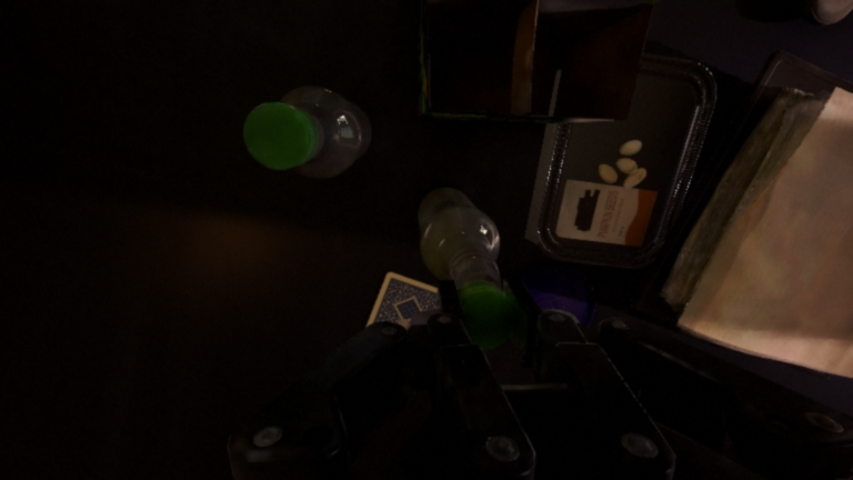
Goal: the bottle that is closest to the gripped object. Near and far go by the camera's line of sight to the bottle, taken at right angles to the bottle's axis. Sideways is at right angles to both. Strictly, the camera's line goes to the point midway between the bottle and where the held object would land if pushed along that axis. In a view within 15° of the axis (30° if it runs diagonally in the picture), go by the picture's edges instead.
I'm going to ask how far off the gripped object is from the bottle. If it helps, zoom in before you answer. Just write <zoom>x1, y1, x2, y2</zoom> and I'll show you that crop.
<zoom>420, 220, 550, 350</zoom>
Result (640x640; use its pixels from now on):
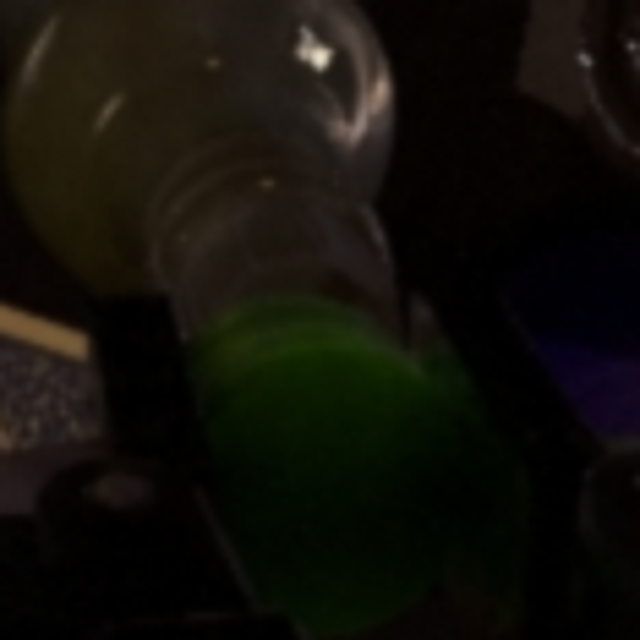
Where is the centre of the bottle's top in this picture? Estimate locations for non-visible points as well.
(302, 348)
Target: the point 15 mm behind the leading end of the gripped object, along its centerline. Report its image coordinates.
(318, 485)
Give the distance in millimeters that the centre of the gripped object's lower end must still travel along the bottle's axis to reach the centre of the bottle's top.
4.7 mm
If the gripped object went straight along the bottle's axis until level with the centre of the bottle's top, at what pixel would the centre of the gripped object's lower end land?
(277, 403)
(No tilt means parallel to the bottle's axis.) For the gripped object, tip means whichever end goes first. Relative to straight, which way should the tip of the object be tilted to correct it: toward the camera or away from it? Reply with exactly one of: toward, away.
toward
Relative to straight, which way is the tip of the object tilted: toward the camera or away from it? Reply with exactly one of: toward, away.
away
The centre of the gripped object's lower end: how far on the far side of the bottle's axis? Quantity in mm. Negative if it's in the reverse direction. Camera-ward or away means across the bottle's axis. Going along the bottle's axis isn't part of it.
4.2
